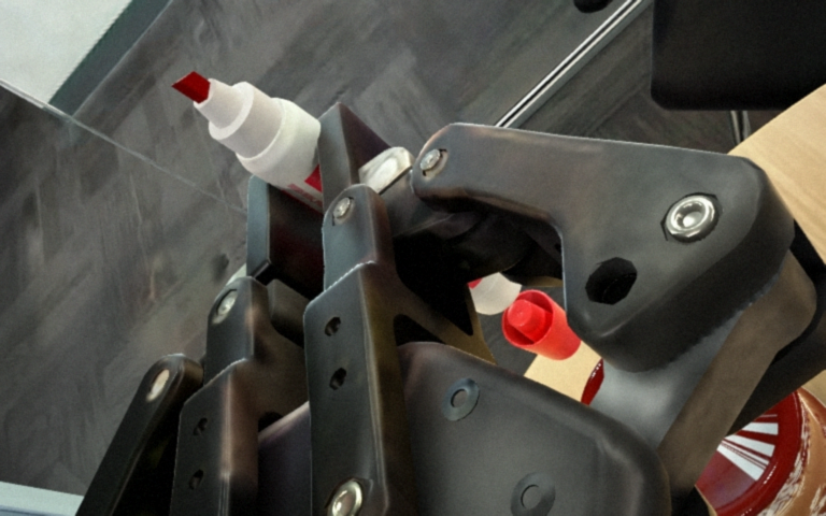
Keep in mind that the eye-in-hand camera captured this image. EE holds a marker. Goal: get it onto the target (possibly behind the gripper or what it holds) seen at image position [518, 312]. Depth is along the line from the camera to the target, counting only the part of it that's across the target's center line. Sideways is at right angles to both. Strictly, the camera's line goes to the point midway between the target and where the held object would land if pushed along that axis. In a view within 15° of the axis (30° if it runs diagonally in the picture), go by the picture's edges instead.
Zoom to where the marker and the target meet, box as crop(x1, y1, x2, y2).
crop(460, 220, 580, 340)
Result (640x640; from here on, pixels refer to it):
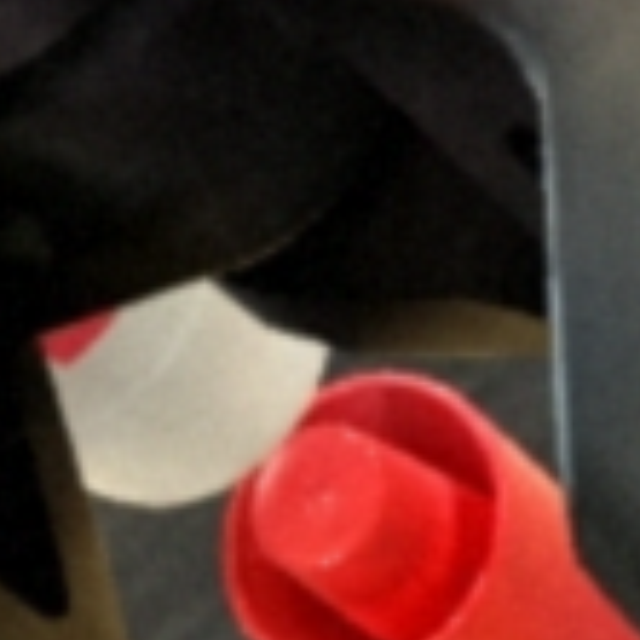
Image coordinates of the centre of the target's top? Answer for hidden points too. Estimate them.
(313, 496)
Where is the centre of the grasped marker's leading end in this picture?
(187, 350)
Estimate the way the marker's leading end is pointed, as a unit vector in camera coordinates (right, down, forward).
[0.60, 0.37, 0.71]
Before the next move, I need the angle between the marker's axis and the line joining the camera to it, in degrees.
38.2
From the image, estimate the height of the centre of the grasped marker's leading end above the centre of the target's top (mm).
19
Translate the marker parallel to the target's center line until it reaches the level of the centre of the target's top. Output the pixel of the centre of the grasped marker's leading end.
(362, 464)
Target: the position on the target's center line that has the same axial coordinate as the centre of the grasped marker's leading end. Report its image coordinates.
(136, 384)
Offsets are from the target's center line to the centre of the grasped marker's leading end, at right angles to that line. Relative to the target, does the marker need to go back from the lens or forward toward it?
Back from the lens, 2 mm.
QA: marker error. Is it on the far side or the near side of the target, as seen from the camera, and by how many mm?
Near side, 2 mm
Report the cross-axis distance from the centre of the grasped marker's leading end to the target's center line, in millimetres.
3
